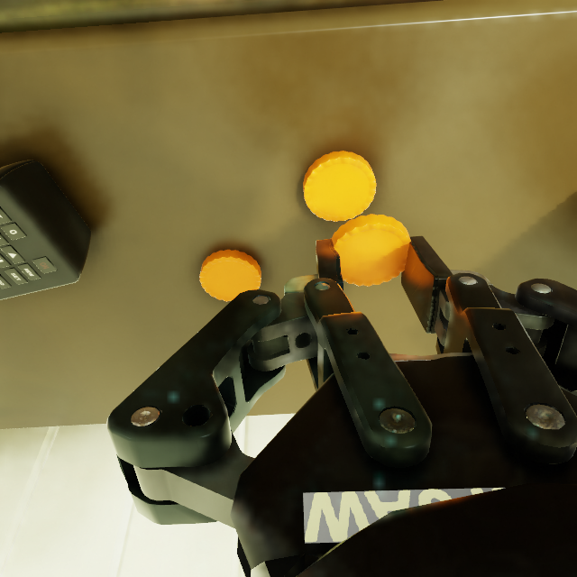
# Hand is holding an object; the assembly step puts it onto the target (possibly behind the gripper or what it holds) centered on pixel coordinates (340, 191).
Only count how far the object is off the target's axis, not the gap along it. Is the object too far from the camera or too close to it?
Too far from the camera, by 8.7 mm.
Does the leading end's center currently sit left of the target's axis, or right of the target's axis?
right
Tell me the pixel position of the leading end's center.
(368, 246)
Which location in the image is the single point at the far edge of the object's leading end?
(374, 274)
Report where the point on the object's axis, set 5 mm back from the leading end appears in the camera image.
(370, 254)
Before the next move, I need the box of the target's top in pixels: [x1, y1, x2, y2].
[304, 157, 376, 221]
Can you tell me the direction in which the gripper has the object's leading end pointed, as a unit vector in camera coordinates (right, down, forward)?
[0.00, -0.71, 0.70]
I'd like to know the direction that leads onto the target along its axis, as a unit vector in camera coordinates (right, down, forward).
[-0.03, -0.69, 0.72]
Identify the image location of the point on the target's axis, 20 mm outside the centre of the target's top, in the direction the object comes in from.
(345, 217)
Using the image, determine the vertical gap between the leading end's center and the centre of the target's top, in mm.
31.1 mm
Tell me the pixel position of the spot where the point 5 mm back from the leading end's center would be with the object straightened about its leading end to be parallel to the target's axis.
(370, 254)
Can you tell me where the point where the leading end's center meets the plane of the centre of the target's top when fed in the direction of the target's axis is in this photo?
(357, 204)
